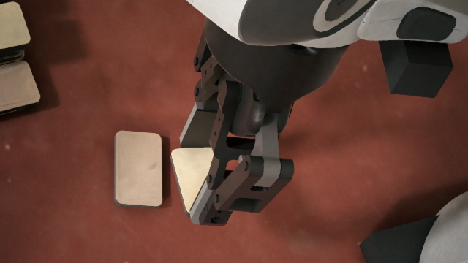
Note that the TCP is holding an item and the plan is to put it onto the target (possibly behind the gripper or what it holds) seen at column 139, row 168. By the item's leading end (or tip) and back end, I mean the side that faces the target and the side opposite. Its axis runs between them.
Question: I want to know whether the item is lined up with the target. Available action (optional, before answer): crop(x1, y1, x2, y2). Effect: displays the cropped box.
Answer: crop(60, 43, 280, 263)
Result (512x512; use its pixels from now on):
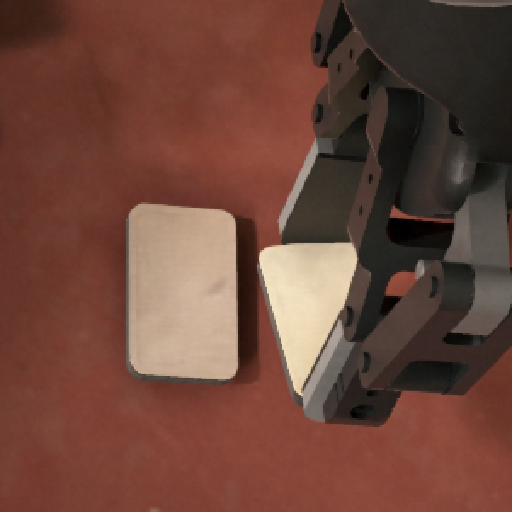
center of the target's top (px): (184, 290)
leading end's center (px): (329, 327)
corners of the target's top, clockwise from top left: (128, 200), (237, 209), (239, 381), (129, 373)
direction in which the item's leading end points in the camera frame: [-0.14, 0.62, 0.77]
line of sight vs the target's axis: 25.3°
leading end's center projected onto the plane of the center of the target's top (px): (295, 373)
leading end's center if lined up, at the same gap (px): (213, 242)
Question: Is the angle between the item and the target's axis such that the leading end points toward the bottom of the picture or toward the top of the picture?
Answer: down
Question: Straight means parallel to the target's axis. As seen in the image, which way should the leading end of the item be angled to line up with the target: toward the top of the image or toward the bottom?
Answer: top
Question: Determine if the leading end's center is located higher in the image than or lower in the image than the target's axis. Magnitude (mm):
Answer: lower, 19.9 mm
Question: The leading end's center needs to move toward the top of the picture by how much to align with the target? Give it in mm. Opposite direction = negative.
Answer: +19.9
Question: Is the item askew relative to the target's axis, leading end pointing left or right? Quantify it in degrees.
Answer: right, 7.1°
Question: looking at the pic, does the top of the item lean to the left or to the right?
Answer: left
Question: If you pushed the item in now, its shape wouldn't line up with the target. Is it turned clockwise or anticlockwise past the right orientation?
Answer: It's turned anticlockwise past it.
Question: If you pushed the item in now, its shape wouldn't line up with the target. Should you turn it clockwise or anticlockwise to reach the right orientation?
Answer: Turn it clockwise.
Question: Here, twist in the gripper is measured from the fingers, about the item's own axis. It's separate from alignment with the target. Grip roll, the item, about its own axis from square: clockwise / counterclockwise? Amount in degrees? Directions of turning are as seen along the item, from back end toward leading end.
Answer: counterclockwise, 6.4°
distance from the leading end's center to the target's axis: 36.1 mm
